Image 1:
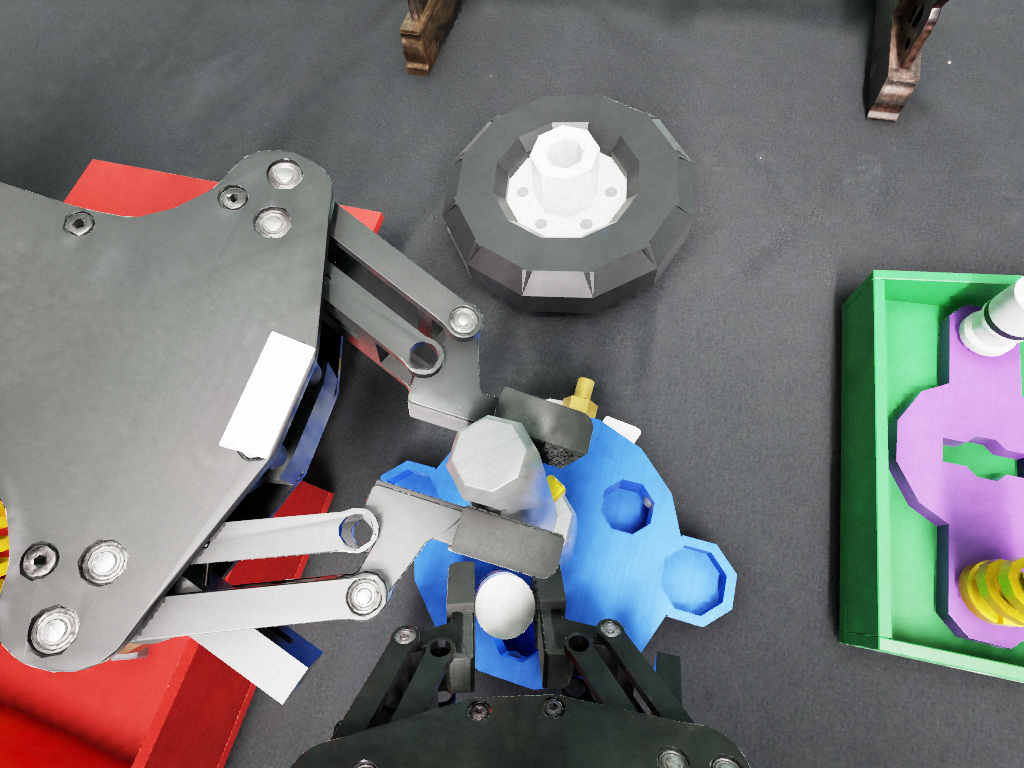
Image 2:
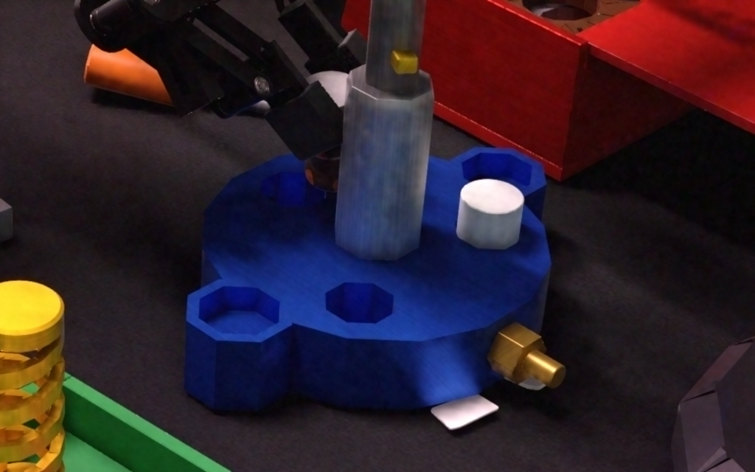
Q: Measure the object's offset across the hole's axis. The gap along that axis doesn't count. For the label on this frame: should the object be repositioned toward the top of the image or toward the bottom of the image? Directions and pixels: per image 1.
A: Bottom
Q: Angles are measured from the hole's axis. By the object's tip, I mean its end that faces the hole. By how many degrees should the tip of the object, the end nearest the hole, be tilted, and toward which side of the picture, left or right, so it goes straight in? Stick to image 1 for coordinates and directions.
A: 10° to the right
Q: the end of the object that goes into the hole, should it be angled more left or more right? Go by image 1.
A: right
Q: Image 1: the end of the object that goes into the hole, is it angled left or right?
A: left
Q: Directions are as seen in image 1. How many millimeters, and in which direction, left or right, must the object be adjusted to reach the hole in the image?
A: 6 mm, right
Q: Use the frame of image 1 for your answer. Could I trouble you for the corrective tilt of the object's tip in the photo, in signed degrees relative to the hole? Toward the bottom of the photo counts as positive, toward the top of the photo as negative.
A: +4°
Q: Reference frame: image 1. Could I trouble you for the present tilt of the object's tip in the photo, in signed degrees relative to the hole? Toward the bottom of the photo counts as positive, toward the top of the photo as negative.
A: -4°
